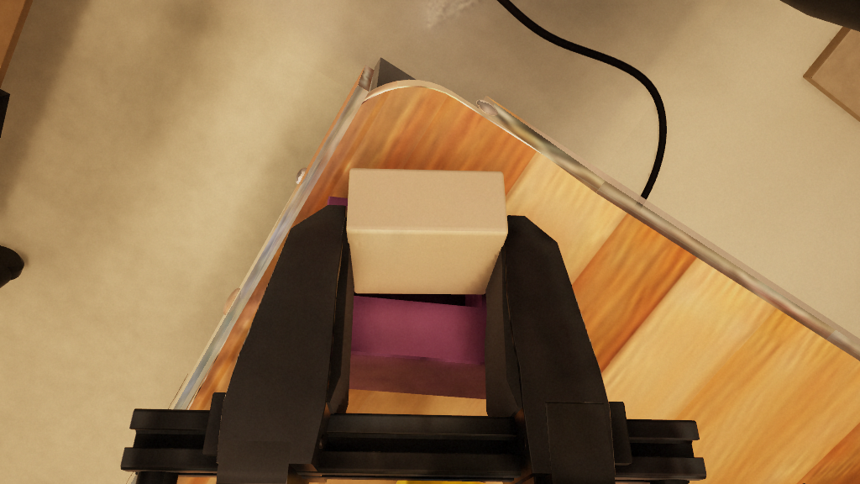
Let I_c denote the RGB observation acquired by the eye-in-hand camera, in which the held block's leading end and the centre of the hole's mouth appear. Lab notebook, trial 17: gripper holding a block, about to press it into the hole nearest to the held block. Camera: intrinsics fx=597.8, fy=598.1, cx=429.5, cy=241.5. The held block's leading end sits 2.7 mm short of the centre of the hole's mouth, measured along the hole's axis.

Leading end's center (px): [420, 267]
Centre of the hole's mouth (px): [418, 273]
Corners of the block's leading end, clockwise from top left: [356, 239], [482, 241], [485, 295], [354, 294]
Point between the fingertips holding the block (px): [423, 238]
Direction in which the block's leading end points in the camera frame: [-0.06, 0.45, 0.89]
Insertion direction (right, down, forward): [-0.16, 0.54, 0.83]
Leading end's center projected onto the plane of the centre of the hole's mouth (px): [418, 272]
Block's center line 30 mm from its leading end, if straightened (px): [442, 188]

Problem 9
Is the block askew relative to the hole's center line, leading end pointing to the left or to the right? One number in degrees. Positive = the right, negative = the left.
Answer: +4

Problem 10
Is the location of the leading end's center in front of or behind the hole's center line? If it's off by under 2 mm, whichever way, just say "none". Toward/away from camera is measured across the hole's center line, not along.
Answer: none

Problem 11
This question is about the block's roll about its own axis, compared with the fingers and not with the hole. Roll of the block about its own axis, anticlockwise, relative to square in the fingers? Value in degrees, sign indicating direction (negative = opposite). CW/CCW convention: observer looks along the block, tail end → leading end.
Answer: +1

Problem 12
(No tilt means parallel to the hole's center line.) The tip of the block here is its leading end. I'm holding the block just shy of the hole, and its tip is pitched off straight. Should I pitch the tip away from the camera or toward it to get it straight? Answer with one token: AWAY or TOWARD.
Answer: TOWARD

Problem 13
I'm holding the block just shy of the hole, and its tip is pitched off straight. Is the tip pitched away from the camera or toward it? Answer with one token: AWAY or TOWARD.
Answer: AWAY

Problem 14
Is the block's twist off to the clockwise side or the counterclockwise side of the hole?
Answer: counterclockwise

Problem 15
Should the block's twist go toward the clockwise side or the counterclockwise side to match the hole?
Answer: clockwise
